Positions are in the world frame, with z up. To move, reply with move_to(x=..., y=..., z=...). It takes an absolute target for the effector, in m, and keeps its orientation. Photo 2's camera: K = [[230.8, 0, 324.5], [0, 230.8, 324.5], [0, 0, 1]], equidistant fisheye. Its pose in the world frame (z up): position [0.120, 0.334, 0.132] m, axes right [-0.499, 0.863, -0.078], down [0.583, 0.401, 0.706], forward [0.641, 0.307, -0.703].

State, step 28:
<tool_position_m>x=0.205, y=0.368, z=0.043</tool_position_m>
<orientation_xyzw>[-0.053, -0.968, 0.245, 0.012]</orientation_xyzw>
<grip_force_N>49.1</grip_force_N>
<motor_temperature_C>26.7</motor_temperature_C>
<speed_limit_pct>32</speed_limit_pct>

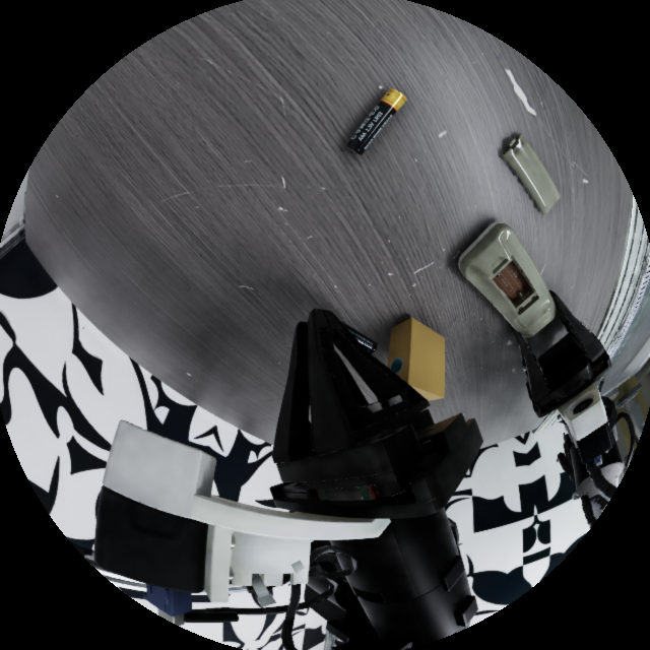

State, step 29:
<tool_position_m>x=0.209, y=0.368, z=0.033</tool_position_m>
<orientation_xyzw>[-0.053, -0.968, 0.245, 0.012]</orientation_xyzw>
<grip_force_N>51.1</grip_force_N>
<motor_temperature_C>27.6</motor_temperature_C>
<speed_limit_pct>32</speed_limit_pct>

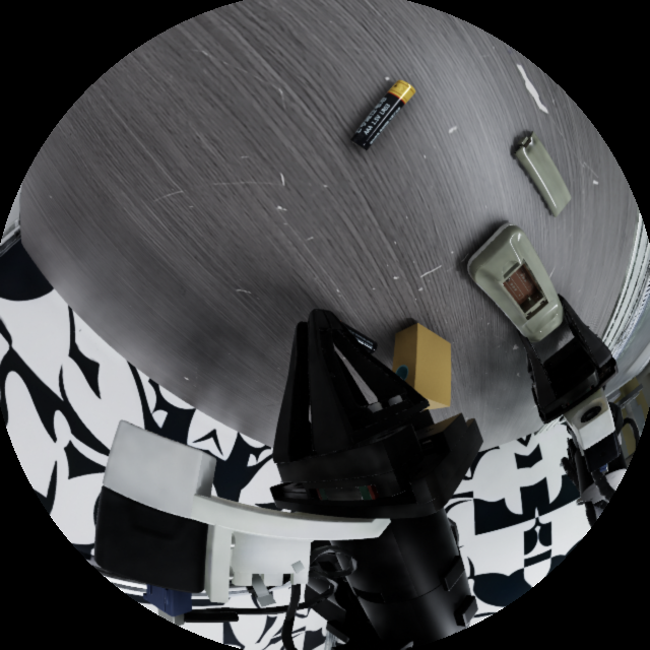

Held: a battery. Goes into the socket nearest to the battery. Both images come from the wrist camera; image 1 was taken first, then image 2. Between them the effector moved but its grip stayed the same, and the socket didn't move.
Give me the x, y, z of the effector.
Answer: x=0.209, y=0.368, z=0.033
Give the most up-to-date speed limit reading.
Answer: 32%
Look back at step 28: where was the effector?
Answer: x=0.205, y=0.368, z=0.043
